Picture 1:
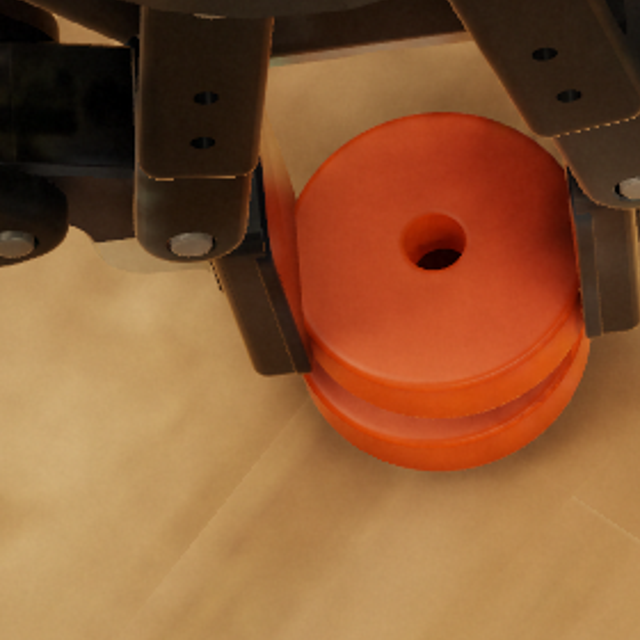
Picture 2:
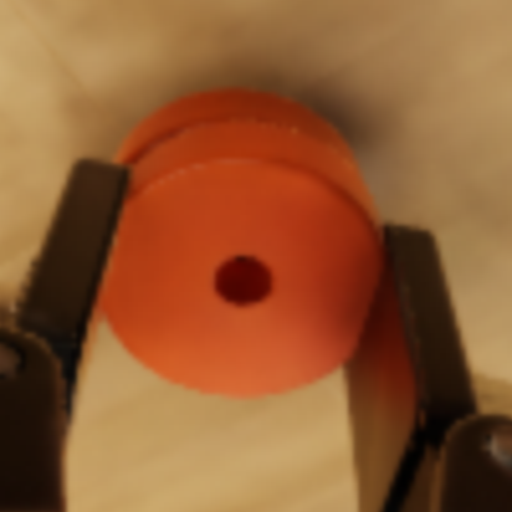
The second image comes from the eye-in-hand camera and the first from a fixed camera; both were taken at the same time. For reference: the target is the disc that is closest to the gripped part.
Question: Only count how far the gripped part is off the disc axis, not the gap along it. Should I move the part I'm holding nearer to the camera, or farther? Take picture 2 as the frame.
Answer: I should move it farther.

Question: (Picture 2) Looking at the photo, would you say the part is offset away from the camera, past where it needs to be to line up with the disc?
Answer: No

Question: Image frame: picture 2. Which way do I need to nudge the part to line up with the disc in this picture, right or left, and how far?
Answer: Left, 1.6 mm

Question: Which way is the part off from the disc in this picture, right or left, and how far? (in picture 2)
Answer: Right, 1.6 mm
